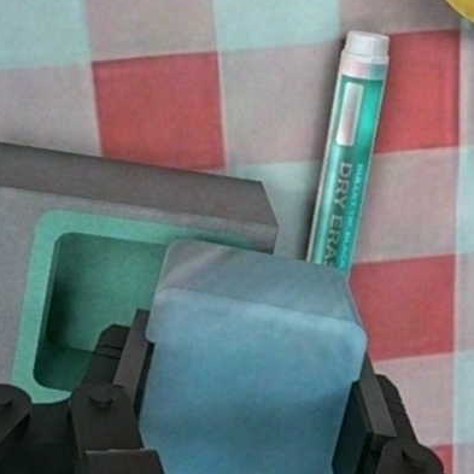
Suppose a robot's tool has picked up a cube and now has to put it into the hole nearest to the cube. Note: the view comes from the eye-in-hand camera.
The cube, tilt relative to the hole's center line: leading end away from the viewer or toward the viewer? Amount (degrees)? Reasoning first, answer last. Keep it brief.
If it were straight, the cube would be seen about 31° from end-on
It's seen about 27° from end-on
Its rear end leans 31 - 27 = 4° toward the viewer, so its leading end points away from the viewer
=> 4° away

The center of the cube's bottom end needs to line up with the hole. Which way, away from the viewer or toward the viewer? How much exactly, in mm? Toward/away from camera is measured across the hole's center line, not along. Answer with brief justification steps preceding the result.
Leading end at (240, 334), hole at (132, 325)
Gap along the axis ≈ 7.3 mm
Pushed straight in, it lands at (238, 322)
Its miss has a component of 3.1 px away from the viewer
Scale that way ≈ 3.02 px/mm
Offset = 3.1 / 3.02 = 1.0 mm
=> 1.0 mm toward

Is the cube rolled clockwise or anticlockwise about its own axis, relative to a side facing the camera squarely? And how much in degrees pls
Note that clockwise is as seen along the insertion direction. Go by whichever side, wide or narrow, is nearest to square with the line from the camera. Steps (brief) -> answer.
Across its leading end, its midline runs from (152, 318) to (328, 351)
Square to the camera, that would run from (150, 334) to (330, 335)
So it's rolled about 11° clockwise
=> 11° clockwise

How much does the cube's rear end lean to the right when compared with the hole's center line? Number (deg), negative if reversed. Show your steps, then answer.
Leading end at (240, 334)
30 mm back along its center line: (240, 390)
If it were straight, that would be at (252, 398)
The difference has a component of 11.5 px to the left
At about 4.0 px/mm, that's 11.5 / 4.0 = 2.9 mm
Its rear end leans asin(2.9 / 30) = 6° that way, so its leading end points to the right
=> -6

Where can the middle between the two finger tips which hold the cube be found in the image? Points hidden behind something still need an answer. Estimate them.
(244, 370)

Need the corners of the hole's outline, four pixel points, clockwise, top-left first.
(52, 229), (237, 254), (205, 413), (30, 393)

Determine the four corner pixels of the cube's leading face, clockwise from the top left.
(168, 232), (349, 267), (309, 430), (137, 398)

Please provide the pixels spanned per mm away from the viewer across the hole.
3.0
